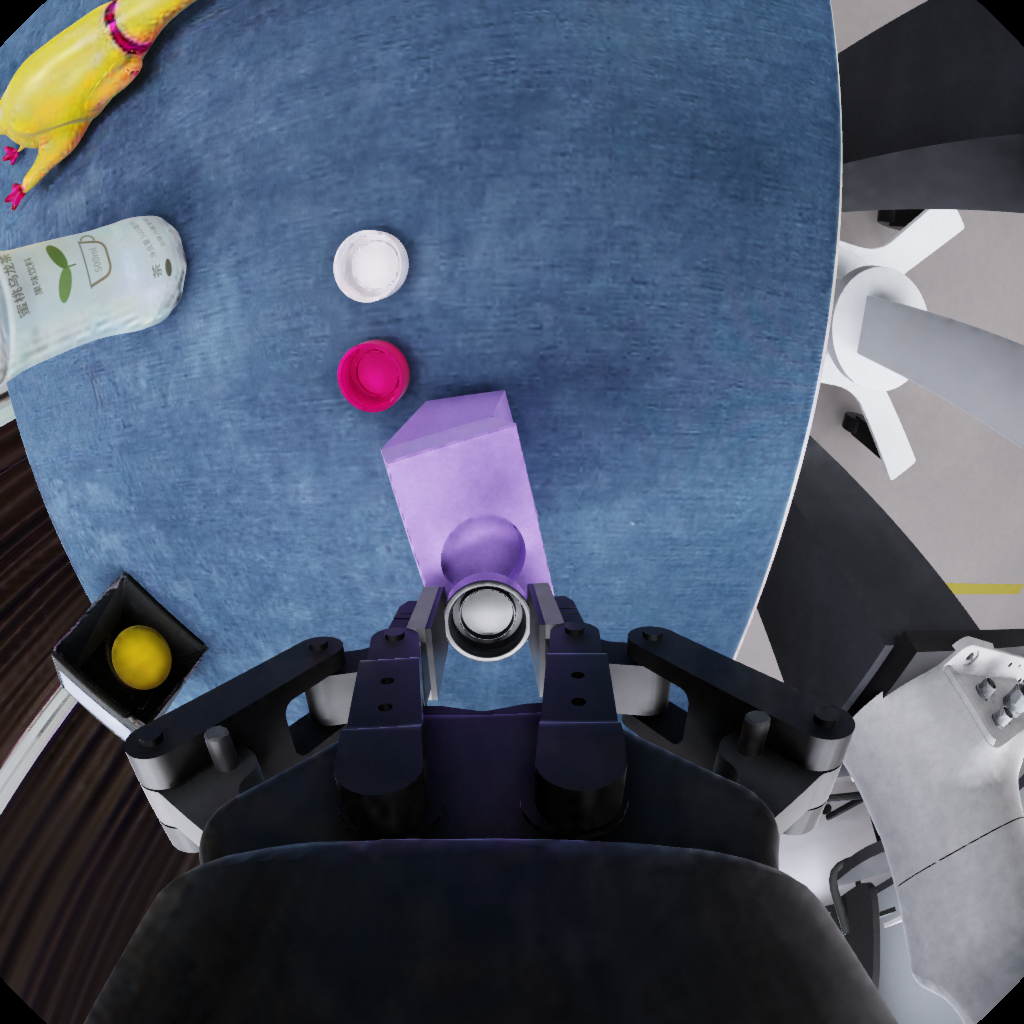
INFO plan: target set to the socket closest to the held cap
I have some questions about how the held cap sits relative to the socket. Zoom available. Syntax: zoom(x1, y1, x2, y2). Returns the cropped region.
zoom(360, 500, 630, 770)
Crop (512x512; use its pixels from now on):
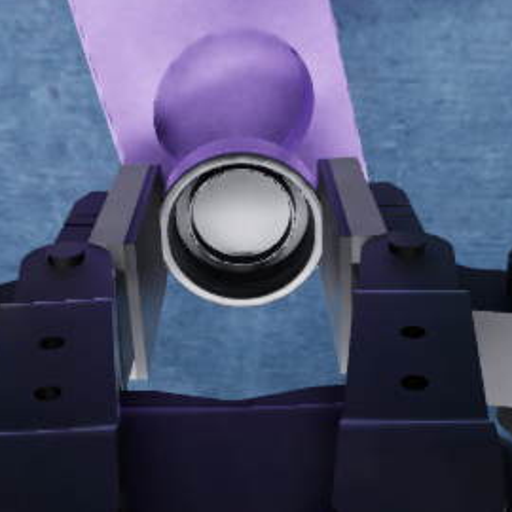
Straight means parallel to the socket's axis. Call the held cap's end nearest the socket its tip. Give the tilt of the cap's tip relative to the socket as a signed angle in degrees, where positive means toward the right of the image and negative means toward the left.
+16°
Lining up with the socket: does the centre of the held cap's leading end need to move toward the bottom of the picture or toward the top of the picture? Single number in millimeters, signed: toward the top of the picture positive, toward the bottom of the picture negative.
17.9
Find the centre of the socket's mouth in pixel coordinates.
(235, 108)
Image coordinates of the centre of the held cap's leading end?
(241, 210)
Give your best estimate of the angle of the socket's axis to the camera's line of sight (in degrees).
25
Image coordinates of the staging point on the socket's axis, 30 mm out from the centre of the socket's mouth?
(289, 176)
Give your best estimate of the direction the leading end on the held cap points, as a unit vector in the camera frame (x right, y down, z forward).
[-0.05, -0.18, 0.98]
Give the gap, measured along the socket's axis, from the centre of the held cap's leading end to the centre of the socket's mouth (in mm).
4.7
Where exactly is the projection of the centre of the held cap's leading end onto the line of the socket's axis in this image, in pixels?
(242, 118)
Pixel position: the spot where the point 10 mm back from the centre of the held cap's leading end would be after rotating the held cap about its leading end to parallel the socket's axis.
(257, 235)
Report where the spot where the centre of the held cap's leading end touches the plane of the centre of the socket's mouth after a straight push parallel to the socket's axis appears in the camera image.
(234, 199)
